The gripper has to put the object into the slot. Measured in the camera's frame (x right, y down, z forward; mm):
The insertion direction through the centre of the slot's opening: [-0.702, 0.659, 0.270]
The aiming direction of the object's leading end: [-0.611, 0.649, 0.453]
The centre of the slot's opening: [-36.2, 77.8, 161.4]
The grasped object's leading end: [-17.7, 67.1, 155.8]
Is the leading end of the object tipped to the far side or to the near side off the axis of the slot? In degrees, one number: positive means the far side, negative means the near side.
+12
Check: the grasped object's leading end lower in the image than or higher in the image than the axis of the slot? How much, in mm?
lower, 4.6 mm
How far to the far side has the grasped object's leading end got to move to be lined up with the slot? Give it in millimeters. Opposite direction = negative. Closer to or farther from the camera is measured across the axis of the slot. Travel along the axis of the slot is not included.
-1.4
